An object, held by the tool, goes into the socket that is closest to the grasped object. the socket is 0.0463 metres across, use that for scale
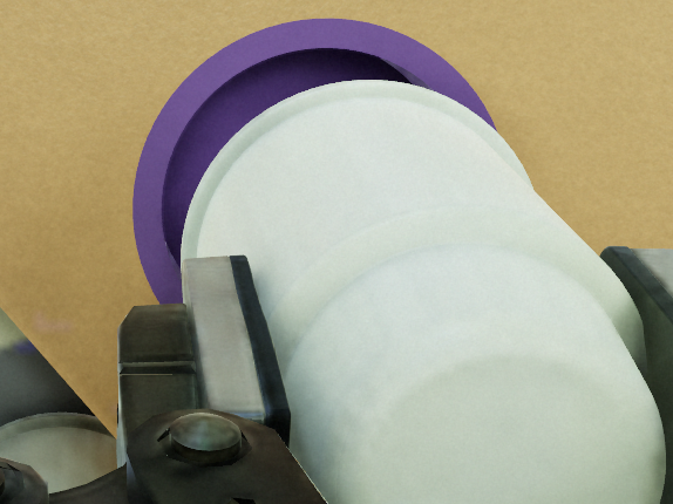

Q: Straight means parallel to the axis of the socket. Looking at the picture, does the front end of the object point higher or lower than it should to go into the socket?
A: higher
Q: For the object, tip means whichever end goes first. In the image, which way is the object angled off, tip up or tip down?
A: Tip up
